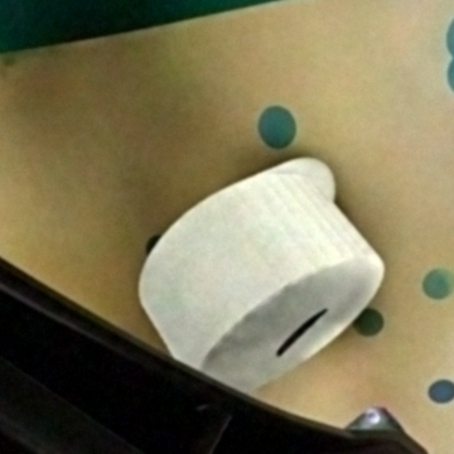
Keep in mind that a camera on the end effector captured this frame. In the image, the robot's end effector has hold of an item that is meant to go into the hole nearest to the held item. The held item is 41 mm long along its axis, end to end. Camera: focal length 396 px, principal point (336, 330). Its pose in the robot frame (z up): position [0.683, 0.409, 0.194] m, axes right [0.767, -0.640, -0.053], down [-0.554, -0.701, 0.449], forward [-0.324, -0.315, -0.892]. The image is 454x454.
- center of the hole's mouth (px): (297, 334)
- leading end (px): (356, 418)
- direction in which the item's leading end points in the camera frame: [-0.59, -0.77, 0.23]

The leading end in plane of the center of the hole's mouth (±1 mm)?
no
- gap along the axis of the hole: 32.9 mm

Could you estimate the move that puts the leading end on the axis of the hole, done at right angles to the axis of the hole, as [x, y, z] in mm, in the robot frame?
[1.8, 1.9, 2.6]

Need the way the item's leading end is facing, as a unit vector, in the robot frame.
[-0.10, 0.85, -0.52]

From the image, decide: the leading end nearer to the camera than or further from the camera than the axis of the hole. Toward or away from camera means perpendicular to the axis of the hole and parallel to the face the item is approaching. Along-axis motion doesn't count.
further

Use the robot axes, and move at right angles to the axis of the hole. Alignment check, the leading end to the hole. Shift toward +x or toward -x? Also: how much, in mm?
+x, 1.8 mm
